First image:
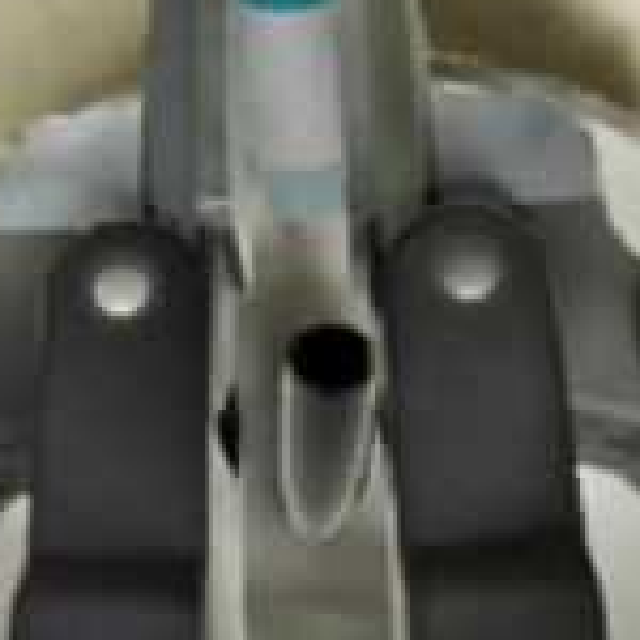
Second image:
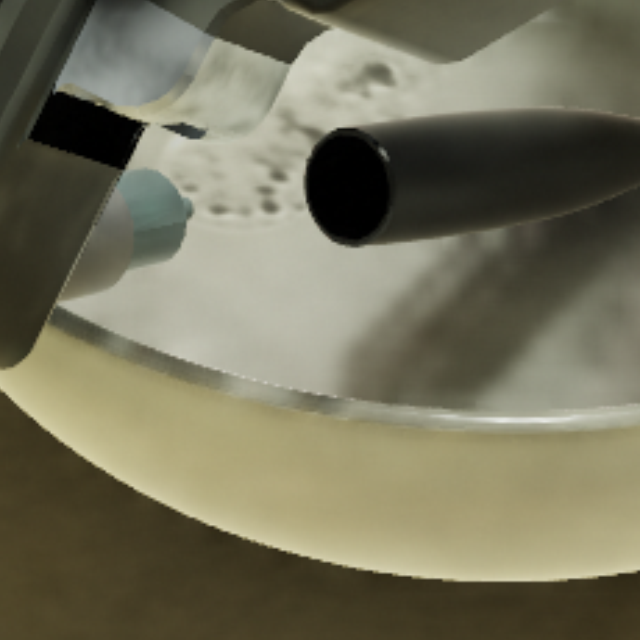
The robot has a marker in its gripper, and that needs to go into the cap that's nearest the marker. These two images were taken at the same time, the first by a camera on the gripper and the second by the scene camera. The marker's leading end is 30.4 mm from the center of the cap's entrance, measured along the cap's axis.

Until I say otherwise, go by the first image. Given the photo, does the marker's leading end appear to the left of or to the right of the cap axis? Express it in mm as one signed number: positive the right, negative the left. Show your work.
Leading end at (307, 229), cap at (332, 356)
Gap along the axis ≈ 30.4 mm
Pushed straight in, it lands at (299, 374)
Its miss has a component of 31.4 px to the left
Scale that way ≈ 7.55 px/mm
Offset = 31.4 / 7.55 = 4.2 mm
Final answer: -4.2
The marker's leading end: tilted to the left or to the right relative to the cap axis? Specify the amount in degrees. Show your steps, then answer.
Leading end at (307, 229)
30 mm back along its center line: (291, 33)
If it were straight, that would be at (317, 34)
The difference has a component of 25.4 px to the left
At about 10.13 px/mm, that's 25.4 / 10.13 = 2.5 mm
Its rear end leans asin(2.5 / 30) = 5° that way, so its leading end points to the right
Final answer: 5 degrees right
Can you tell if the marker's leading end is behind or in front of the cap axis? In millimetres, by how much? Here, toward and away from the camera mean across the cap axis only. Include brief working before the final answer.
The first image: leading end at (307, 229), cap at (332, 356)
The second image: leading end at (188, 207), cap at (348, 187)
Let g be the gap along the axis, d the offset away from the first image's camera, and s the offset to the right in the first image
s ≈ -4.2 mm
In the first image it looks 14.4 mm out along the axis: 0.56 g + 0.83 d + 0.02 s = 14.4
In the second image it looks -0.1 mm across the axis (down is positive): 0.79 d - 0.61 s = -0.1
Solving: g = 30.9 mm, d = -3.4 mm
Final answer: 3.4 mm in front
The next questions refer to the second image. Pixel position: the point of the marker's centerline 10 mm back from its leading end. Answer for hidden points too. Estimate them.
(125, 221)
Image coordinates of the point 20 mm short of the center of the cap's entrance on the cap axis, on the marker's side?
(218, 204)
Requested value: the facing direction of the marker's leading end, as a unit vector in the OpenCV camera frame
[0.53, -0.17, 0.83]
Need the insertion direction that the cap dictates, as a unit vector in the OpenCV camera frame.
[0.59, -0.12, 0.80]
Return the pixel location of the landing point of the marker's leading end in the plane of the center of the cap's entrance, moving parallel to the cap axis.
(387, 181)
